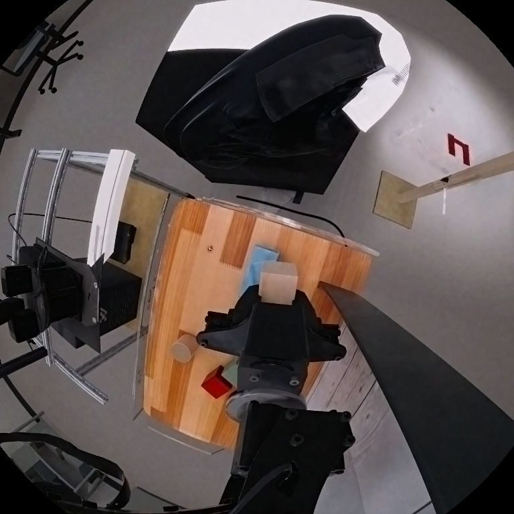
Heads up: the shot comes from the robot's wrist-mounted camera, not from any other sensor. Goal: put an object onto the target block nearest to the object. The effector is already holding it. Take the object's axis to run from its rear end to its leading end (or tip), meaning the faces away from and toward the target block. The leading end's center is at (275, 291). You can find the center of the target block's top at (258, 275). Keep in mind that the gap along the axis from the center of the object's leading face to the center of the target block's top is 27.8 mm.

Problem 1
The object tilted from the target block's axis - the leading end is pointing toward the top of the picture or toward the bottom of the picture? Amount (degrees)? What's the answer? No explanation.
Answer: up, 15 degrees

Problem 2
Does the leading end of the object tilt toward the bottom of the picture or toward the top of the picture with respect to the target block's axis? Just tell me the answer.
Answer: up

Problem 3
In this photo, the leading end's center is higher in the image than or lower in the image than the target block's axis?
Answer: lower

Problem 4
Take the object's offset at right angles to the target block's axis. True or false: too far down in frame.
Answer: True

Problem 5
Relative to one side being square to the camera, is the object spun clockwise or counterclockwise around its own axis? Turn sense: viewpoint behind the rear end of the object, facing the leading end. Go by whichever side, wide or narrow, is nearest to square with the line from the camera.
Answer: clockwise

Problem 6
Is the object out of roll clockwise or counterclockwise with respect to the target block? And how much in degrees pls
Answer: counterclockwise, 11 degrees

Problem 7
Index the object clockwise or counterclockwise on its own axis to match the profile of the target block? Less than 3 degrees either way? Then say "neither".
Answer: clockwise
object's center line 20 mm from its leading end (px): (275, 302)
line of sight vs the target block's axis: 11 degrees
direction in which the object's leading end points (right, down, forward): [0.11, -0.33, 0.94]
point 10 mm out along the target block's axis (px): (257, 277)
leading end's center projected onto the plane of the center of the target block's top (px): (276, 285)
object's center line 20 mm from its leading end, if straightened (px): (274, 297)
